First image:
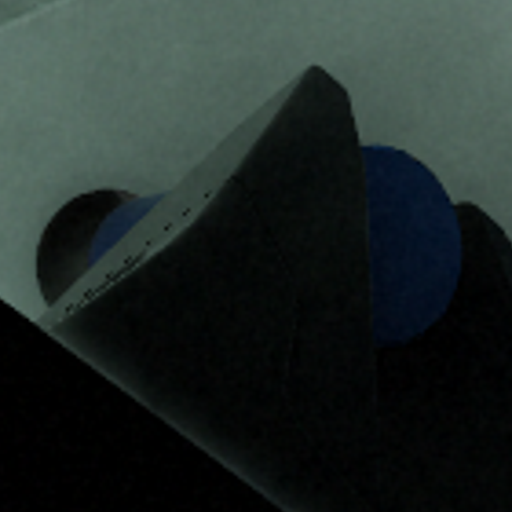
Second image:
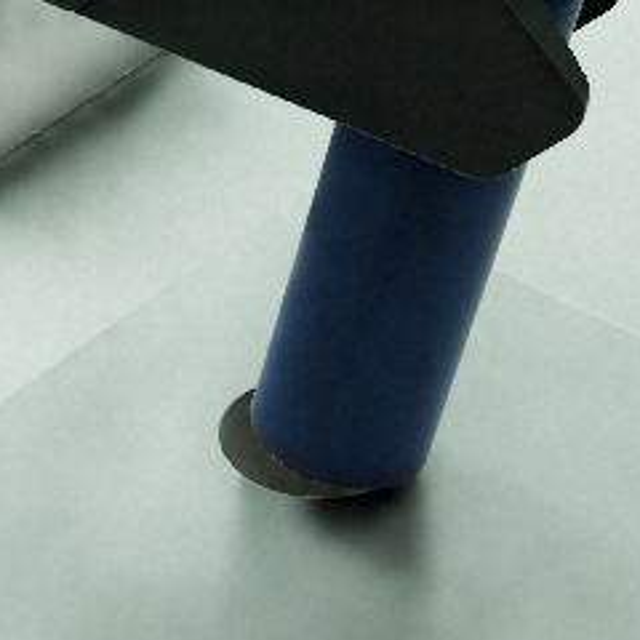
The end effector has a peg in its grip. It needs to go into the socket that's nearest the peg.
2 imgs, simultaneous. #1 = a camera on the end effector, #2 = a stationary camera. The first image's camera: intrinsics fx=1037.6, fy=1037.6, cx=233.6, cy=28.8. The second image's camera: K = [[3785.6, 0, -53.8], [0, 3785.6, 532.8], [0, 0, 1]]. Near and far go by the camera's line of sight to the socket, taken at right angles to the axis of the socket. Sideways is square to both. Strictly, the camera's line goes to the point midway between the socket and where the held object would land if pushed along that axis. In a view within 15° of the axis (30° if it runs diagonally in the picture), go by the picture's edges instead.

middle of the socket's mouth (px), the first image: (106, 259)
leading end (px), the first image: (148, 263)
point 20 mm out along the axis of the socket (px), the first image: (160, 288)
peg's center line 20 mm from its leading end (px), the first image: (223, 257)
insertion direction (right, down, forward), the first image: [-0.39, 0.05, 0.92]
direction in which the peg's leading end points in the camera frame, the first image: [-0.45, 0.23, 0.86]
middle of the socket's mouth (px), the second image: (316, 435)
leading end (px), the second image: (337, 434)
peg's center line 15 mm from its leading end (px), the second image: (382, 295)
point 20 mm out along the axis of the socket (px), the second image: (327, 247)
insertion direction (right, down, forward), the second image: [0.01, 0.77, 0.64]
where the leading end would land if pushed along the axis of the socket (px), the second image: (335, 464)
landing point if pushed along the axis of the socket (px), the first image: (140, 259)
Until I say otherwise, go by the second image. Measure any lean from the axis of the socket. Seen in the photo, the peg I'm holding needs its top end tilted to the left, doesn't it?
Yes
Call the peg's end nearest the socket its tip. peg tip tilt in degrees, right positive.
-11
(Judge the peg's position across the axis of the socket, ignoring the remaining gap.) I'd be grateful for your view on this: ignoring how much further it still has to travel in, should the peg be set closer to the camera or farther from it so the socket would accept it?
farther
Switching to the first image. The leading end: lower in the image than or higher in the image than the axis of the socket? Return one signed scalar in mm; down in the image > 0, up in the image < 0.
-2
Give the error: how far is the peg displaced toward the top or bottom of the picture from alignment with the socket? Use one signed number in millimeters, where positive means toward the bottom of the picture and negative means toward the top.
-2 mm
